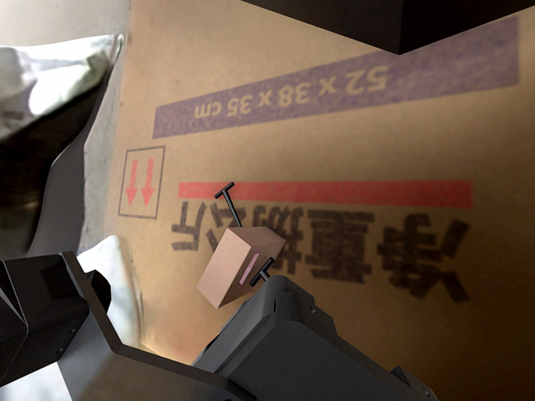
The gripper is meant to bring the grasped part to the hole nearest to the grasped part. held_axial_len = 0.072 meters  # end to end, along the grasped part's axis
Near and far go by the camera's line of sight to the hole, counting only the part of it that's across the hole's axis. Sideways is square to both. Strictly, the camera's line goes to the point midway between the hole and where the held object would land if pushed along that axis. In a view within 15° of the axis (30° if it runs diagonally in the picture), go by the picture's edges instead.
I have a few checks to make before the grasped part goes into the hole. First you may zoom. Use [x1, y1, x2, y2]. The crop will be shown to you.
[210, 210, 310, 310]
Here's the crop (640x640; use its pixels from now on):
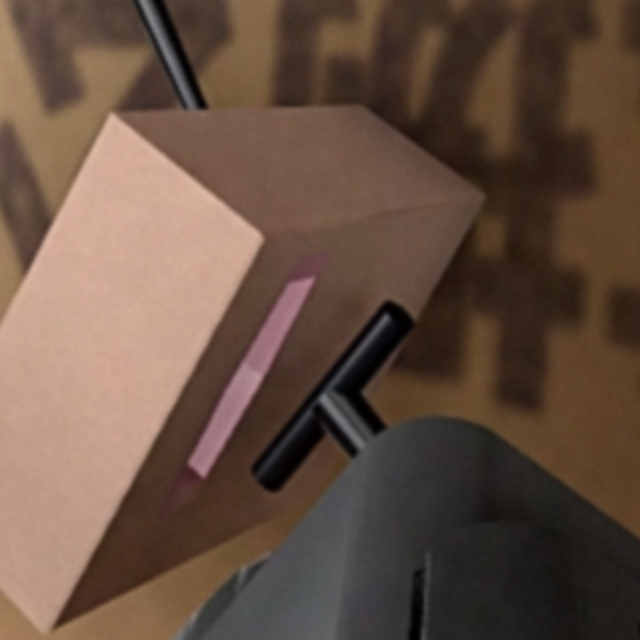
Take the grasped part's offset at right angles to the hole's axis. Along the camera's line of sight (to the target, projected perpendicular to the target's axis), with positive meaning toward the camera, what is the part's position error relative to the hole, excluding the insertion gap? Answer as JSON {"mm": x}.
{"mm": -4.1}
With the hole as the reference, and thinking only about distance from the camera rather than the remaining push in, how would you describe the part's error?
Further from the camera than the target
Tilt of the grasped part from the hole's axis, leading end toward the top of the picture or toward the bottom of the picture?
up
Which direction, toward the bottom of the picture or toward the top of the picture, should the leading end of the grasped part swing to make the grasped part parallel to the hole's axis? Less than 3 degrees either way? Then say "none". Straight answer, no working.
down
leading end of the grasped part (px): (319,382)
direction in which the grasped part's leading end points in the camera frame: [-0.63, -0.61, 0.48]
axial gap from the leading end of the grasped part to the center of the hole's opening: 6.0 mm
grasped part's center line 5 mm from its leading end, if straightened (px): (350,408)
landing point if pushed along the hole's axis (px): (284,352)
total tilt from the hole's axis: 10.3 degrees
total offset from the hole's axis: 7.2 mm
